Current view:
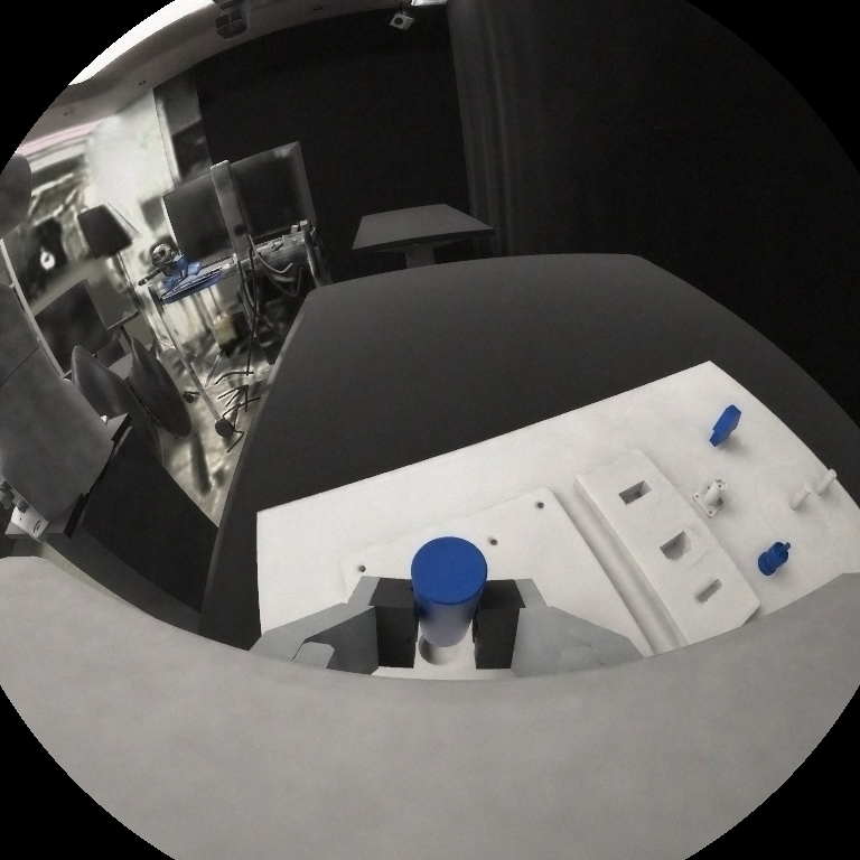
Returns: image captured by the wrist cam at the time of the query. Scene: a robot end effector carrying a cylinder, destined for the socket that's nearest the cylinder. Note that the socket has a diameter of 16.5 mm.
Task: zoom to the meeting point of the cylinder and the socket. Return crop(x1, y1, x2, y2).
crop(380, 580, 530, 730)
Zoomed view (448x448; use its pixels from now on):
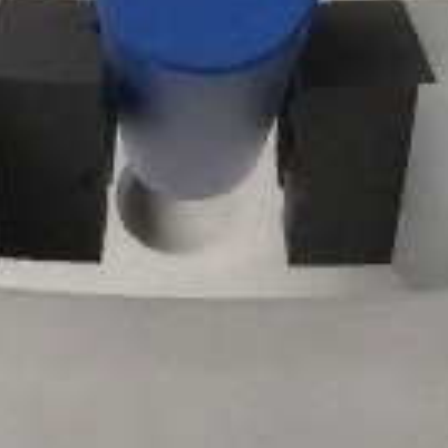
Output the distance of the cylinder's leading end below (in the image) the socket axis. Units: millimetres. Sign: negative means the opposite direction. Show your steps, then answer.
Leading end at x=192, y=134, socket at x=179, y=194
Gap along the axis ≈ 27.7 mm
Pushed straight in, it lands at x=210, y=181
Its miss has a component of 11.9 px up in the image
Scale that way ≈ 6.98 px/mm
Offset = 11.9 / 6.98 = 1.7 mm
Answer: -1.7
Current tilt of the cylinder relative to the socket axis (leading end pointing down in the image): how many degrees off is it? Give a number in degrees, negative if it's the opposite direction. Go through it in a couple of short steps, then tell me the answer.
Leading end at x=192, y=134
30 mm back along its center line: x=200, y=52
If it were straight, that would be at x=163, y=51
The difference has a component of 2.1 px down in the image
At about 10.96 px/mm, that's 2.1 / 10.96 = 0.2 mm
Its rear end leans asin(0.2 / 30) = 0° that way
Answer: 0
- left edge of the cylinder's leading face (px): x=120, y=135
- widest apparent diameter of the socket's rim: 126 px
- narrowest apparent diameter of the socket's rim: 115 px
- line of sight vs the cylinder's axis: 14°
